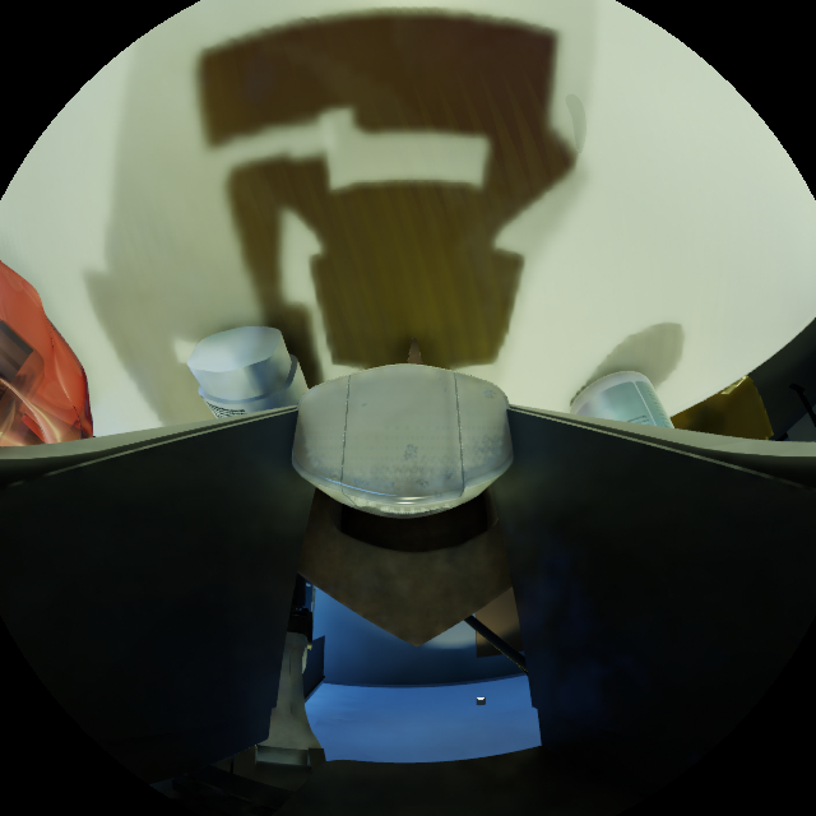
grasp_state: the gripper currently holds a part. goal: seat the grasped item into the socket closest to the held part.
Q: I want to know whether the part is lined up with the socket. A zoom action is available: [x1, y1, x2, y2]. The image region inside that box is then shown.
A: [270, 300, 630, 660]
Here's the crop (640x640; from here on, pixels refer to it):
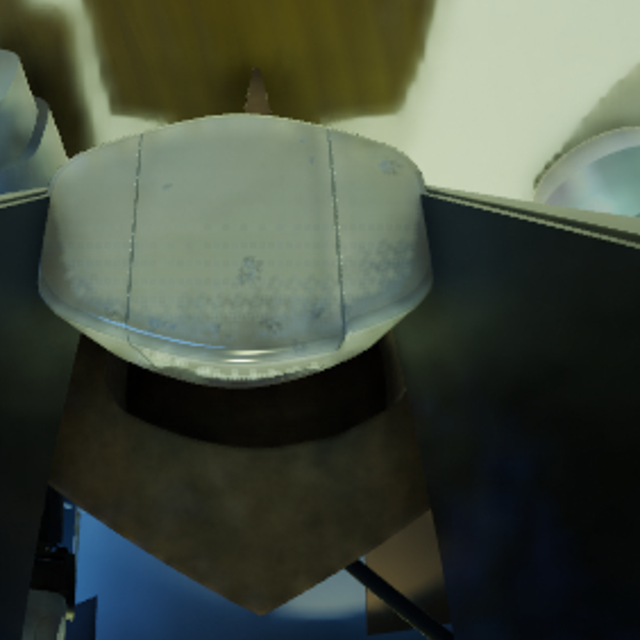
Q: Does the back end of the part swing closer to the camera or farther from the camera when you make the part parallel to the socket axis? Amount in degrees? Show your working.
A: If it were straight, the part would be seen about 28° from end-on
It's seen about 15° from end-on
Its back end leans 28 - 15 = 13° closer to the camera, so its leading end points farther from the camera
Final answer: Farther, 13 deg
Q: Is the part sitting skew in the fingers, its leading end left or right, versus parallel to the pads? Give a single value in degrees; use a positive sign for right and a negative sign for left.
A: +1
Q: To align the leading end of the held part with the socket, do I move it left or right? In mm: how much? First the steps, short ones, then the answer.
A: Leading end at (238, 288), socket at (258, 346)
Gap along the axis ≈ 4.1 mm
Pushed straight in, it lands at (238, 300)
Its miss has a component of 20.2 px left
Scale that way ≈ 6.46 px/mm
Offset = 20.2 / 6.46 = 3.1 mm
Final answer: Right, 3.1 mm
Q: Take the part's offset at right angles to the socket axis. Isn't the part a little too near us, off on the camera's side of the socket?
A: No
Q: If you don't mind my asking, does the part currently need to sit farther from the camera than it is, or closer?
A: closer
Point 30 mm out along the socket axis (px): (263, 240)
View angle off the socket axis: 22 deg
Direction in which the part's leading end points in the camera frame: [0.01, 0.43, 0.90]
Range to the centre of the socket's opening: 8.6 cm
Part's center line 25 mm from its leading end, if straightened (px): (235, 186)
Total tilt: 13 deg
